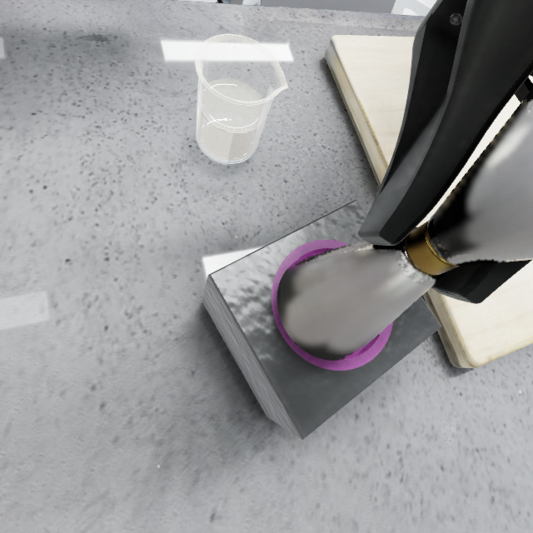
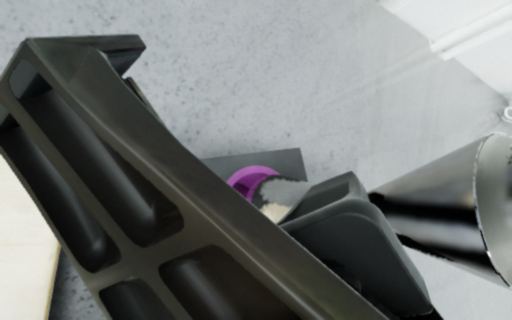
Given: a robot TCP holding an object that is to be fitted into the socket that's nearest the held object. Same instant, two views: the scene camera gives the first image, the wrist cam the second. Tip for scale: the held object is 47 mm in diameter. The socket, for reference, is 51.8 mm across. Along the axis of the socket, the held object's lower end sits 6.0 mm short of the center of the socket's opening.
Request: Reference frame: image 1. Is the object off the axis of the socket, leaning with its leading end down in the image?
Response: Yes
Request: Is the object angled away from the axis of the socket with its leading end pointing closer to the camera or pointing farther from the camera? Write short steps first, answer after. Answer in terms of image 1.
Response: If it were straight, the object would be seen about 27° from end-on
It's seen about 31° from end-on
Its tail end leans 31 - 27 = 4° farther from the camera, so its leading end points closer to the camera
Answer: Closer
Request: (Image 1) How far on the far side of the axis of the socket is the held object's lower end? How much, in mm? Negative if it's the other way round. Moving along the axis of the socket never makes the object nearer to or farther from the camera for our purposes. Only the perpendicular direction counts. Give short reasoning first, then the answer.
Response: Image 1: leading end at [327, 304], socket at [335, 301]
Image 2: leading end at [277, 213], socket at [262, 214]
Let g be the gap along the axis, d the offset away from image 1's camera, and s the offset downward in image 1
s ≈ 0.1 mm
In image 1 it looks -3.6 mm out along the axis: 0.47 g + 0.88 d = -3.6
In image 2 it looks 9.4 mm out along the axis: 0.57 g - 0.82 d + 0.01 s = 9.4
Solving: g = 6.0 mm, d = -7.3 mm
Answer: -7.3
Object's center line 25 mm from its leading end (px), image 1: [359, 287]
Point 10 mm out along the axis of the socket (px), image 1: [345, 296]
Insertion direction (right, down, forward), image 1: [-0.24, 0.29, 0.93]
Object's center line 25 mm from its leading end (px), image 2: [303, 212]
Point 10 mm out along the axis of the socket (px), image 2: [271, 213]
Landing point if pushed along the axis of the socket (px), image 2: [271, 213]
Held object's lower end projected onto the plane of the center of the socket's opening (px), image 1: [322, 306]
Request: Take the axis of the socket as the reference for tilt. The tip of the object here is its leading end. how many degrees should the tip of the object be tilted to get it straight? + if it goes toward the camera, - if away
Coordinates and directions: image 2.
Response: +5°
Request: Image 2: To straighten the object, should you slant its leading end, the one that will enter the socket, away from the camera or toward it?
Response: toward
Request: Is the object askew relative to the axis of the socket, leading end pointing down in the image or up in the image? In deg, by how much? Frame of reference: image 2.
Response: 3 degrees up
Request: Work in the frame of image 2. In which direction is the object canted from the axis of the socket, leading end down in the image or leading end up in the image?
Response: Up
